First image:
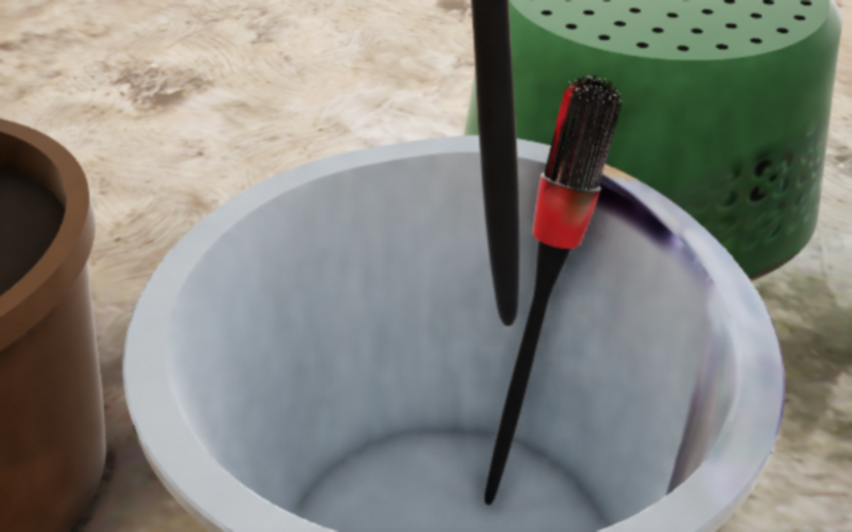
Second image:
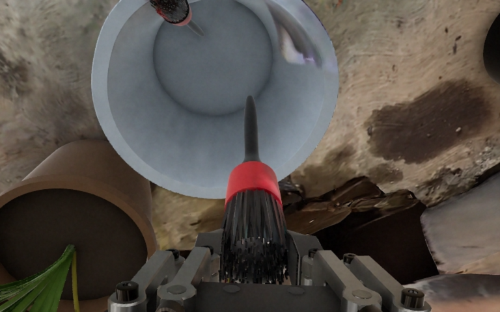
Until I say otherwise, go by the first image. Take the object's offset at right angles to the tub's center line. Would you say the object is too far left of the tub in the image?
No
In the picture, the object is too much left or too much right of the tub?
Too much right
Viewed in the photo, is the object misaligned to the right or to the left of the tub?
Right
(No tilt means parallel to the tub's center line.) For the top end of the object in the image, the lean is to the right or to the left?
left
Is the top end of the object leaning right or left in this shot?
Left.
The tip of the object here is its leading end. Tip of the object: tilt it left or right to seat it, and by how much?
Left by 5°
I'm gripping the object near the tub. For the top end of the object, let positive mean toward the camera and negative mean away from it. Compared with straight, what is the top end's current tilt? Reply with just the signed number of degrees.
-3
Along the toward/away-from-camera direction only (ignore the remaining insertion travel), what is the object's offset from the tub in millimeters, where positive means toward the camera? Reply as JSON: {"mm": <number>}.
{"mm": 21}
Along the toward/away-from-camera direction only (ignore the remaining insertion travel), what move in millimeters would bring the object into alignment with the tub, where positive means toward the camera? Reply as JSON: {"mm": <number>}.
{"mm": -21}
